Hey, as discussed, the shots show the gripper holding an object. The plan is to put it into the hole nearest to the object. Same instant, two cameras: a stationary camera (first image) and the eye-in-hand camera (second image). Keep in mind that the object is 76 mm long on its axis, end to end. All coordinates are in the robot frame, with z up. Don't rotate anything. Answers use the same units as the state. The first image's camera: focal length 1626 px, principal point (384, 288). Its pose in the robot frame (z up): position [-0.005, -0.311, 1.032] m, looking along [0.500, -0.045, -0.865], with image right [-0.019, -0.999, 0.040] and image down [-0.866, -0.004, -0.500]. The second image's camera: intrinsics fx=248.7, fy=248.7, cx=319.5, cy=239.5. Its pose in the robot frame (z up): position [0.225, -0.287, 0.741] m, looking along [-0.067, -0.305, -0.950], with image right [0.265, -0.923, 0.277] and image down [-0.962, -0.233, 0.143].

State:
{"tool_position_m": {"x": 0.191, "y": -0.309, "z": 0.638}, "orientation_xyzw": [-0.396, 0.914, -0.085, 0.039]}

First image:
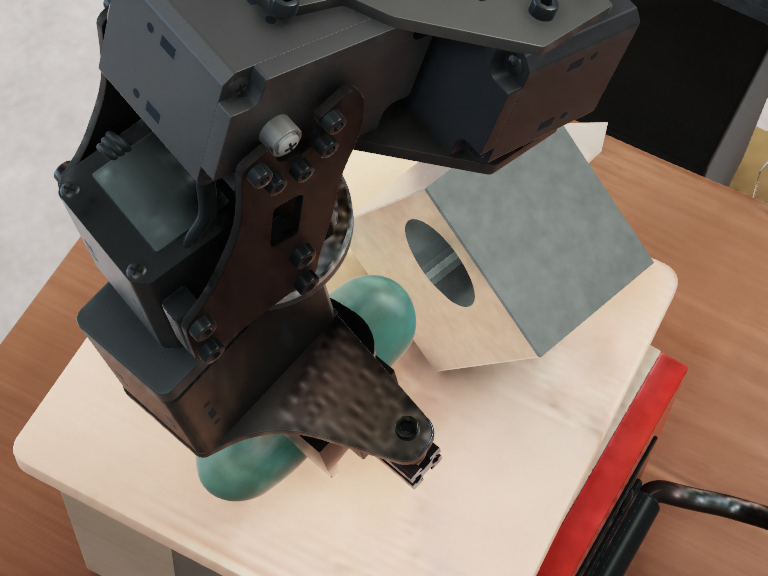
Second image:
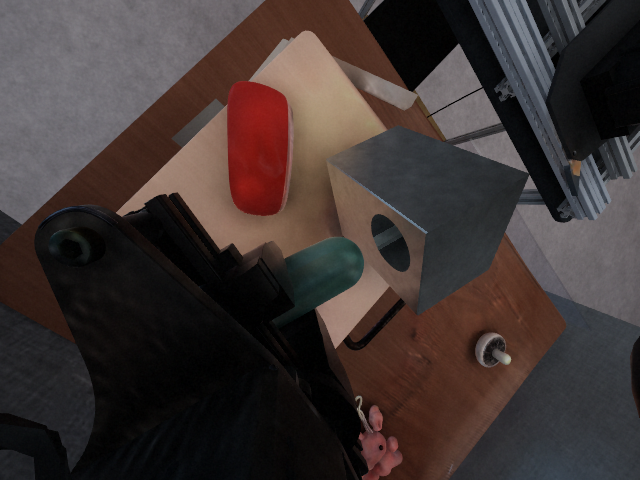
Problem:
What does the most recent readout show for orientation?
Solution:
[-0.396, 0.914, -0.085, 0.039]
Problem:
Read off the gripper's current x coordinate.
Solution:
0.191
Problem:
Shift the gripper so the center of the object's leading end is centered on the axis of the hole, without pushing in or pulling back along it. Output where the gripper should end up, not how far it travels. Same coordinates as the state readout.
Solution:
{"x": 0.189, "y": -0.311, "z": 0.641}
